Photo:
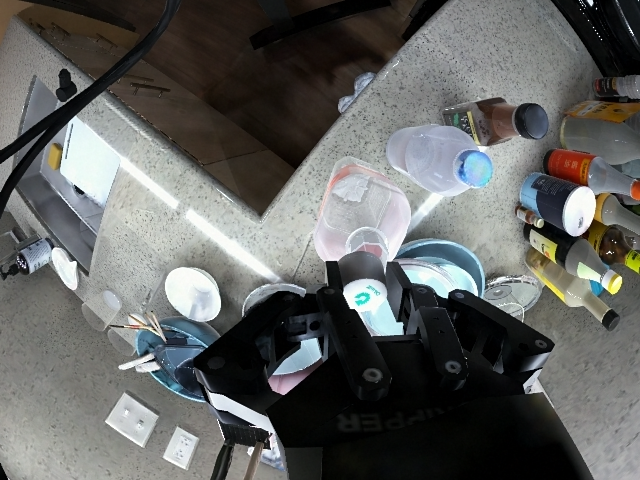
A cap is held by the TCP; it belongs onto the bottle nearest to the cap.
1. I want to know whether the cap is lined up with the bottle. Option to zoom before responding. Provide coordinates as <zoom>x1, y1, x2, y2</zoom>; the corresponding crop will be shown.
<zoom>280, 200, 410, 330</zoom>
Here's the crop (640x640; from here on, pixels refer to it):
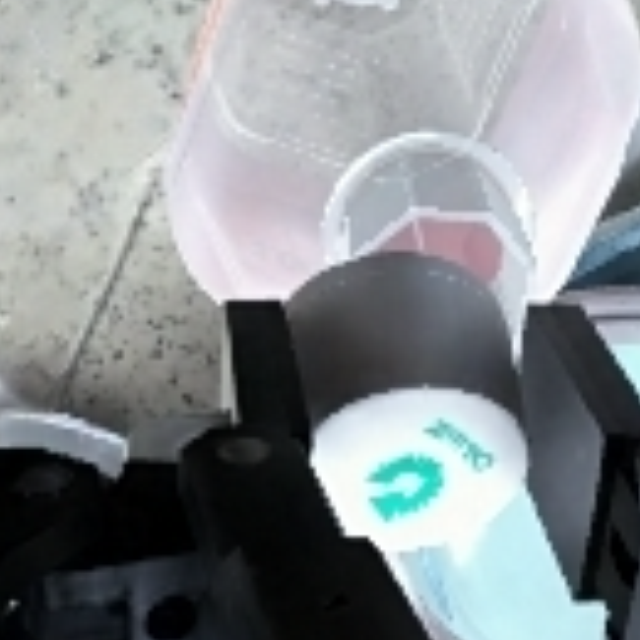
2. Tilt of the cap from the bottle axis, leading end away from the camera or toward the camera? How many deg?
Toward, 14.8°
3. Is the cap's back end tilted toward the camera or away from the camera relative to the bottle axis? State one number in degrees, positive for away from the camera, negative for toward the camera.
+14.8
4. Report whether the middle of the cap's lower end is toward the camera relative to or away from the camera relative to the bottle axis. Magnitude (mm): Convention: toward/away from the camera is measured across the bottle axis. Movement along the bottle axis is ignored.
Away, 2.4 mm
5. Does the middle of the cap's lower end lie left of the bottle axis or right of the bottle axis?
Left
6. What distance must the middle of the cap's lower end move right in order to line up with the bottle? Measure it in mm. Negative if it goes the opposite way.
+8.3
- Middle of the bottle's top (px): [440, 298]
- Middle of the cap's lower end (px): [386, 346]
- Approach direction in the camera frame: [0.07, -0.37, 0.93]
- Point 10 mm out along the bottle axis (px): [447, 332]
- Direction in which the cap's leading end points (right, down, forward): [0.00, -0.59, 0.81]
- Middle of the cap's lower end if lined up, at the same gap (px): [445, 320]
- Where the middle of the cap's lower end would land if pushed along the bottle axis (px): [383, 324]
